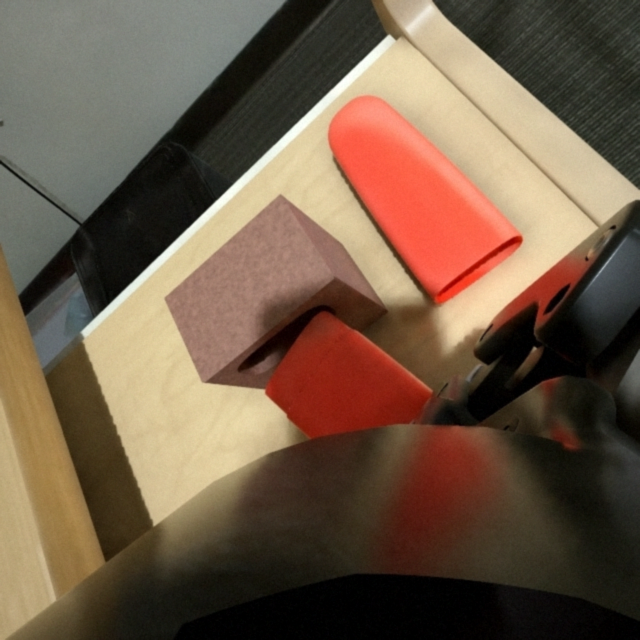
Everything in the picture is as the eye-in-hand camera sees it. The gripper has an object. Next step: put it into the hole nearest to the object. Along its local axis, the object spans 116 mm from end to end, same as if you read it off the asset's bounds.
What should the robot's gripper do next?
Swing the object's back end 18.5° to the left and 3.3° further from the camera, pivoting on its leading end. Move the object 1.5 mm to the left. Then guide it straight in.
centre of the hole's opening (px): (287, 341)
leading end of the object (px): (298, 353)
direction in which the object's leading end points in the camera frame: [-0.72, -0.56, 0.41]
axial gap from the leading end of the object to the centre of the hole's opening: 6.8 mm
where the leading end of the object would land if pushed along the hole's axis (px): (290, 339)
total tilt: 18.7°
